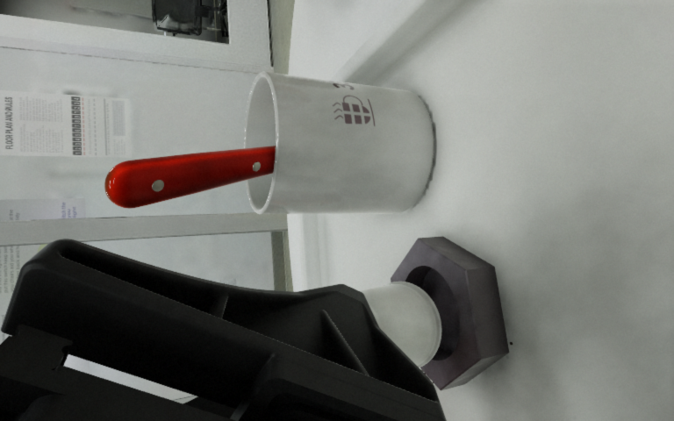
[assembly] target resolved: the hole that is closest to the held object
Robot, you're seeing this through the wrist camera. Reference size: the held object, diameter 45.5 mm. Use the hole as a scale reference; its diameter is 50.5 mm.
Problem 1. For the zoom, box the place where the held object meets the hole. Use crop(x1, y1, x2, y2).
crop(330, 211, 540, 421)
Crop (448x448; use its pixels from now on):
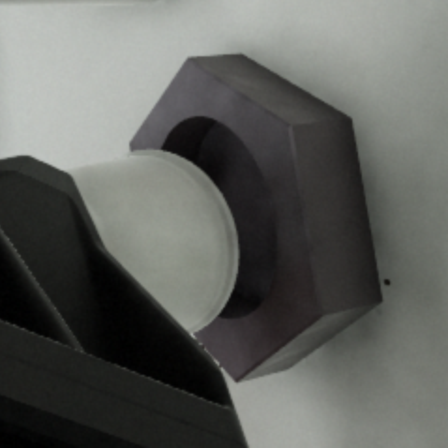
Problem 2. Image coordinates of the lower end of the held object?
(155, 241)
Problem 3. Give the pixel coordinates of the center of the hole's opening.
(209, 215)
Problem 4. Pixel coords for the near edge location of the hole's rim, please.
(271, 203)
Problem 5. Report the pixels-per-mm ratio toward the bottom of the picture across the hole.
4.1
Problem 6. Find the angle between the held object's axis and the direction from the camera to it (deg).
32 deg
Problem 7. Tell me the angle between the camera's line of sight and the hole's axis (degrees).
55 deg
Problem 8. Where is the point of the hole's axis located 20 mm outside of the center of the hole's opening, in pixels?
(142, 226)
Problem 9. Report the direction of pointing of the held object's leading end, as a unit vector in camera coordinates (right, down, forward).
[0.65, 0.10, 0.75]
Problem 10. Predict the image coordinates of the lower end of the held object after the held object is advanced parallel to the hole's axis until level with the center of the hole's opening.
(204, 232)
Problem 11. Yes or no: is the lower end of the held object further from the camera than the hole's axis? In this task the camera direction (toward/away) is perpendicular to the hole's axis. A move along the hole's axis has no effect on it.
Yes
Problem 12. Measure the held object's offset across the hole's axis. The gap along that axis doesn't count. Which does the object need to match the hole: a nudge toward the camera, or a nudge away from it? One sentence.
It needs a nudge toward the camera.
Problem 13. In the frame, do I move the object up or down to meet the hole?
up
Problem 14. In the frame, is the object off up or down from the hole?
down
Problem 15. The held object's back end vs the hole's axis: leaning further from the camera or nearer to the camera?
Nearer
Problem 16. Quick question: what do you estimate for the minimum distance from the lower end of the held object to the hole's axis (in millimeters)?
5 mm
